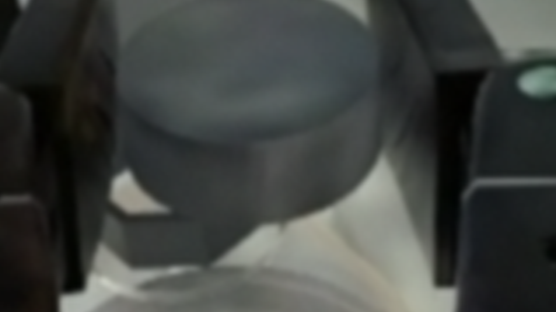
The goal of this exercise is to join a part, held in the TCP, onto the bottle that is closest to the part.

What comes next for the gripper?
Tilt the part's rear end 2.1 degrees left and 6.3 degrees to the near side, pivoting on its leading end. Shift the part 9.4 mm left and 3.9 mm to the far side. Then slide it straight on.
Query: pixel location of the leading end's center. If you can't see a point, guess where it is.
(253, 140)
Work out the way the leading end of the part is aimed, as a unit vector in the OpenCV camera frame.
[0.09, 0.82, 0.57]
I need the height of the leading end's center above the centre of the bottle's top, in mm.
3.5
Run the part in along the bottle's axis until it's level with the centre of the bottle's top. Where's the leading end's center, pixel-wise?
(255, 162)
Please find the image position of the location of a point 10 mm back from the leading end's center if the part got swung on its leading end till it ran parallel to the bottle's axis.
(244, 72)
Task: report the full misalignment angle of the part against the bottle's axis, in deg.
6.6
